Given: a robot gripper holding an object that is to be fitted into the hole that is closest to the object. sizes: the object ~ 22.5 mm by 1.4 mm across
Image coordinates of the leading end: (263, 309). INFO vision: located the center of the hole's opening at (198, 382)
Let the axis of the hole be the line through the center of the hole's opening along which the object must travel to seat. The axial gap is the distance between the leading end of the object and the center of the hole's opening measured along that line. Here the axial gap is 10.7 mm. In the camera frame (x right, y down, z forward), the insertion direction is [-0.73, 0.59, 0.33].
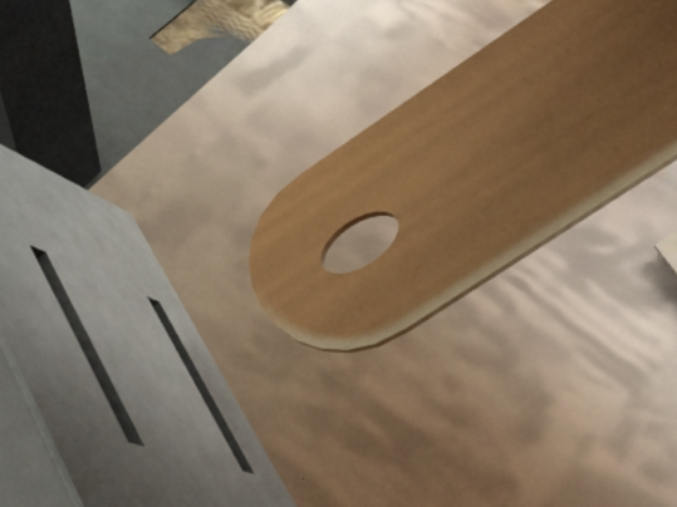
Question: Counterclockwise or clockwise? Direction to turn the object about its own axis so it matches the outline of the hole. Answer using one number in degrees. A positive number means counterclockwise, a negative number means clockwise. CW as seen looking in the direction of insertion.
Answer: 1
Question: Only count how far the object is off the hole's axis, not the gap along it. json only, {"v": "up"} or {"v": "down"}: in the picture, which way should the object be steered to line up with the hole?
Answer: {"v": "down"}
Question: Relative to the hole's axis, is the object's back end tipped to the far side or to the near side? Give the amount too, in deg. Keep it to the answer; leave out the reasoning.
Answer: Far side, 6°
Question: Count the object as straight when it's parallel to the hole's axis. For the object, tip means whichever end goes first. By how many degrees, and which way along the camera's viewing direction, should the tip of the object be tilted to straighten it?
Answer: 6° away from the camera
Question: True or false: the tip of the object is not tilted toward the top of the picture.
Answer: False
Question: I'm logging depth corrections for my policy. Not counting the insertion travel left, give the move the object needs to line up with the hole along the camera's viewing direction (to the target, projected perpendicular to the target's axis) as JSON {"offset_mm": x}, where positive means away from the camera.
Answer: {"offset_mm": -1.8}
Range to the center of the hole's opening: 15.0 cm
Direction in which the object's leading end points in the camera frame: [-0.79, 0.57, 0.23]
